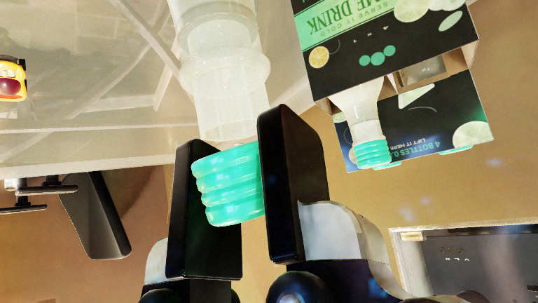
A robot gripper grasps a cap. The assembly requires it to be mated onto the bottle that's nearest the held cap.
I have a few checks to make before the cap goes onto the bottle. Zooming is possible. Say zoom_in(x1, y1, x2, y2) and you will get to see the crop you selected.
zoom_in(140, 100, 300, 260)
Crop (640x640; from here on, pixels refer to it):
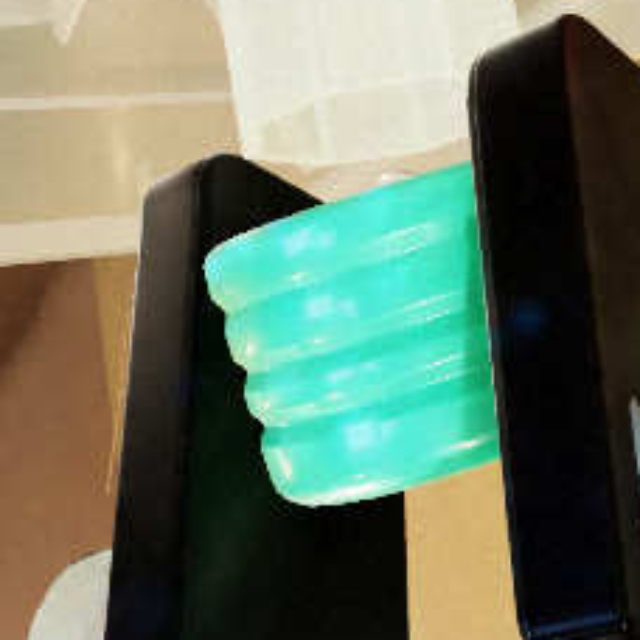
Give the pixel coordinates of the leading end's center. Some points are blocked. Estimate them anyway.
[385, 196]
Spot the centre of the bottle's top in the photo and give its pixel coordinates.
[383, 123]
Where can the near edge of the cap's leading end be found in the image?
[385, 182]
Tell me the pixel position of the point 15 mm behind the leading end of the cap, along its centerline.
[452, 407]
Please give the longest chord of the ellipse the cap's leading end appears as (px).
381 px
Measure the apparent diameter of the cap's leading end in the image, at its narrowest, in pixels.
24 px
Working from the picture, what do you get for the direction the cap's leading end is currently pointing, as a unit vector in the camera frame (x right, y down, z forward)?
[-0.31, -0.95, 0.02]
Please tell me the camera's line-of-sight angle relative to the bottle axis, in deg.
75°
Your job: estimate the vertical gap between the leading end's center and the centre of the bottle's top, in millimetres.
4.5 mm
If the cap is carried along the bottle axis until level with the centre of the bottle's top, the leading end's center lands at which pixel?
[373, 133]
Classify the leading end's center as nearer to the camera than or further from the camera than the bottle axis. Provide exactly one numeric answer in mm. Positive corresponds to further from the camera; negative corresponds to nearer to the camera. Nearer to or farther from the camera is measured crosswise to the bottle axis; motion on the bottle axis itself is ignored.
2.3
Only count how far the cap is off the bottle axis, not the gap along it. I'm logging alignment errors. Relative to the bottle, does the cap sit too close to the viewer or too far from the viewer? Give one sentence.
It sits too far from the viewer.
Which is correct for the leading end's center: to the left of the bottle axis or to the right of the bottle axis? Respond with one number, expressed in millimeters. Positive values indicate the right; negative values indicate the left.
-0.8
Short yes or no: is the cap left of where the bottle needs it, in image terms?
Yes
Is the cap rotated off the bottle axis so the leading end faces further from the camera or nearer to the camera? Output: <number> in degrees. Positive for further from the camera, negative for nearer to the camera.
-9
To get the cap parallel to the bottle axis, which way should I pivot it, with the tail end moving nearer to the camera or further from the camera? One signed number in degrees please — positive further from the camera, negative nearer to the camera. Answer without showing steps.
-9
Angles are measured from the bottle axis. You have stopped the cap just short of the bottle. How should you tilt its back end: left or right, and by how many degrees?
Left, 7°
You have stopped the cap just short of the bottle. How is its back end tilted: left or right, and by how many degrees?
Right, 7°
